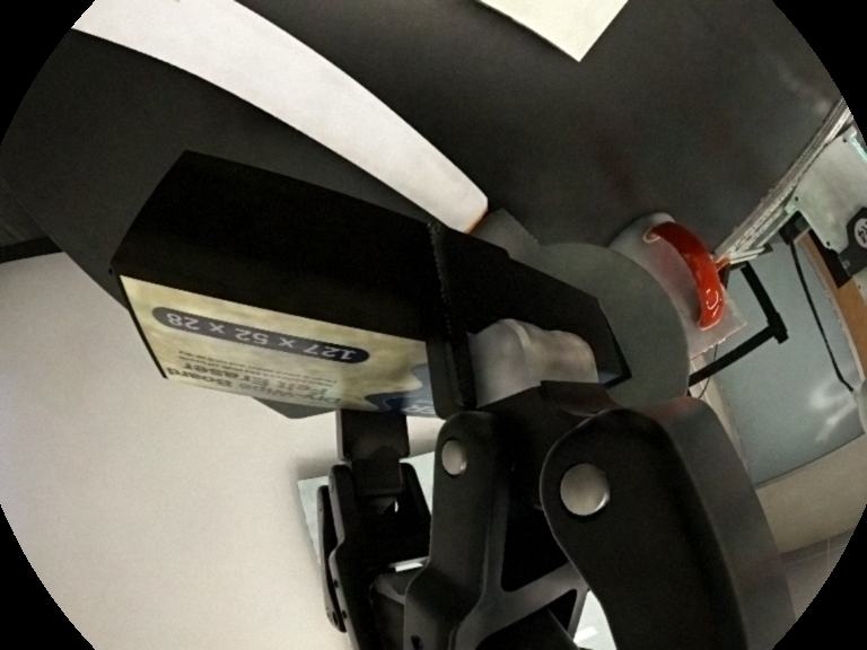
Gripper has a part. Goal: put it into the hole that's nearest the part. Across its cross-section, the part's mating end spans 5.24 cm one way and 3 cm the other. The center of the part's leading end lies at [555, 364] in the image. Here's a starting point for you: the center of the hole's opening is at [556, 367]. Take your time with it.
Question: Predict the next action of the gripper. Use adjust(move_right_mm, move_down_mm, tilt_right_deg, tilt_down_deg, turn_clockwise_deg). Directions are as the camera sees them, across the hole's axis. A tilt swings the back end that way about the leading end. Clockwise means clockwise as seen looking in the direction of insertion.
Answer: adjust(-2.7, -0.3, 24, 5, -4)
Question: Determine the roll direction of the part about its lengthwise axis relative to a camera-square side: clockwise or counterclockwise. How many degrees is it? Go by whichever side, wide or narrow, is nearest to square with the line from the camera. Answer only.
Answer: counterclockwise, 31.8°
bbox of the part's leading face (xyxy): [503, 297, 624, 421]
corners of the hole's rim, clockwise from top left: [485, 358], [598, 299], [635, 376], [511, 430]
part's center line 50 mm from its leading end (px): [446, 343]
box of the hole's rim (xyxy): [485, 299, 635, 430]
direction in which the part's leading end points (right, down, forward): [0.85, 0.20, 0.49]
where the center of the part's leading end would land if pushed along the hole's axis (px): [562, 367]
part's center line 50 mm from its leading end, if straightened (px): [509, 349]
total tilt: 24.9°
